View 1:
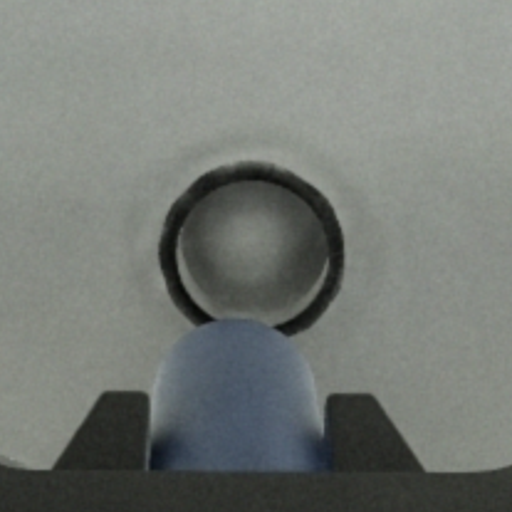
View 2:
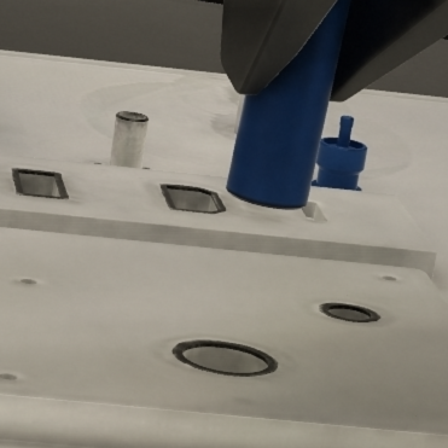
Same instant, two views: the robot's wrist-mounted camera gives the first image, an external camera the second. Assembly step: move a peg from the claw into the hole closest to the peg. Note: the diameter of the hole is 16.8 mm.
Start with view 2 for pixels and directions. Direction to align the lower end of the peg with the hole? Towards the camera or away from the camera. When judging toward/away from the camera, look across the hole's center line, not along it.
away
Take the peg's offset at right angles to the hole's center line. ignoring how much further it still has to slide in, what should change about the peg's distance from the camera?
make it farther
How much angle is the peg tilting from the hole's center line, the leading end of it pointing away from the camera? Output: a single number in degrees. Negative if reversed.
-1.4
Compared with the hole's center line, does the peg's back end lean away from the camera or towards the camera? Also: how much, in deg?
1.4° away
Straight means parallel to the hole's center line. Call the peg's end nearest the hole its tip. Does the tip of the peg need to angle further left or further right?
Further right
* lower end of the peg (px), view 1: (234, 395)
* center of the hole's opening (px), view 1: (252, 256)
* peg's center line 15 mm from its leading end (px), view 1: (236, 443)
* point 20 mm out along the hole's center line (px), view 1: (244, 298)
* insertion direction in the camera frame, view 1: [0.01, -0.28, 0.96]
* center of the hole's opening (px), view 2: (225, 357)
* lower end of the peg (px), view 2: (265, 198)
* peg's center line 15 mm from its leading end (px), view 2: (282, 121)
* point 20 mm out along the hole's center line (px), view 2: (240, 260)
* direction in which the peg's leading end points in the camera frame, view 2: [-0.18, 0.95, 0.27]
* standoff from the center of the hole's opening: 34.2 mm
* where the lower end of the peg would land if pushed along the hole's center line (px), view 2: (239, 368)
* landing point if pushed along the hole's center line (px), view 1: (249, 309)
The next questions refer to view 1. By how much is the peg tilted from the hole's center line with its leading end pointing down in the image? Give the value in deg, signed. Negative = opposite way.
-0.5
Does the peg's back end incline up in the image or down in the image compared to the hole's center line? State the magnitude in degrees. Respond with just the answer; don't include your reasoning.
0.5° down
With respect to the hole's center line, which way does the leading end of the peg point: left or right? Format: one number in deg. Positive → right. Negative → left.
-3.4
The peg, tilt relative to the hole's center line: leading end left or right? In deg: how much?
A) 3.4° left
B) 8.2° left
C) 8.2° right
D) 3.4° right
A
